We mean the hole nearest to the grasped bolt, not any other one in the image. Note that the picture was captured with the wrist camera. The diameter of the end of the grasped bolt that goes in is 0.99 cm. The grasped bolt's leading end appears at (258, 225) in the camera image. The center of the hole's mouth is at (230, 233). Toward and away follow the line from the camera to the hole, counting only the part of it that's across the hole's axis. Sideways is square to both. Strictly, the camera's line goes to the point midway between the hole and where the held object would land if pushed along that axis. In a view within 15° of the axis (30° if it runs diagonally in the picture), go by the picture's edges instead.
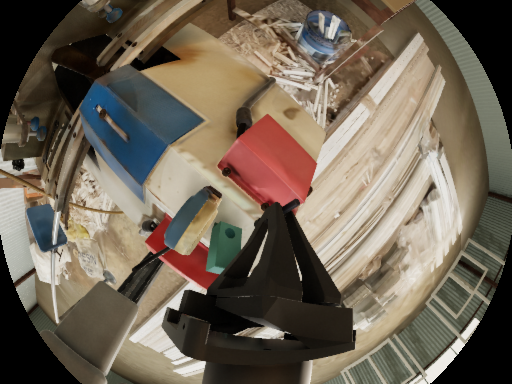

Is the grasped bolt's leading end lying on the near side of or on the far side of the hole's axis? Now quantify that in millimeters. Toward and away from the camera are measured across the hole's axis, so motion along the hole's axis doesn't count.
far side, 12 mm
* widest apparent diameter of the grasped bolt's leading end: 11 px
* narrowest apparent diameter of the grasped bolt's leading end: 8 px
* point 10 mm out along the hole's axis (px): (235, 229)
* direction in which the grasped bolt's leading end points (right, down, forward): [-0.56, 0.47, 0.69]
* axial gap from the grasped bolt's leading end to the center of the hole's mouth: 24 mm
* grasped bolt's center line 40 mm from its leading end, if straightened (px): (290, 202)
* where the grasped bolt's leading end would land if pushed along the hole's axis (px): (243, 235)
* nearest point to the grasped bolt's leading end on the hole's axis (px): (243, 222)
